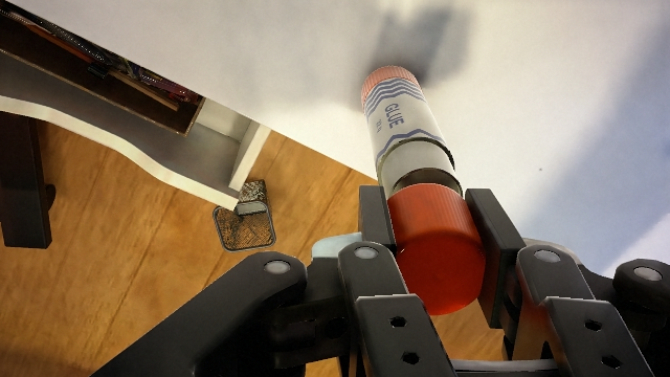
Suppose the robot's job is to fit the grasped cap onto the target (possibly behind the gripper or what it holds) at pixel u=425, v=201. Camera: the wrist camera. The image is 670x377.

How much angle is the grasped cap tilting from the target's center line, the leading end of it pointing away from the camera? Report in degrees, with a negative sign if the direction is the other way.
1
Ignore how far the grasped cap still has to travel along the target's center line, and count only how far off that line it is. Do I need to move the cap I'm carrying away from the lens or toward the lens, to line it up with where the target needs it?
I need to move it away from the lens.
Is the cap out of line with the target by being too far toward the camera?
Yes
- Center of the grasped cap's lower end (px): (423, 224)
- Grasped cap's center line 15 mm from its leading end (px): (431, 254)
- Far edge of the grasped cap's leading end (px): (435, 261)
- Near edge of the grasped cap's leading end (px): (410, 185)
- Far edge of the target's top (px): (434, 231)
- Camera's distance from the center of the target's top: 18.5 cm
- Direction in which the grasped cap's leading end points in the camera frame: [-0.01, -0.47, 0.88]
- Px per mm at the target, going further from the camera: 2.7
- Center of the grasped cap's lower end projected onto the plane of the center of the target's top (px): (414, 196)
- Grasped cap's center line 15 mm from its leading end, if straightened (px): (432, 255)
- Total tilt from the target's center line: 1 degree
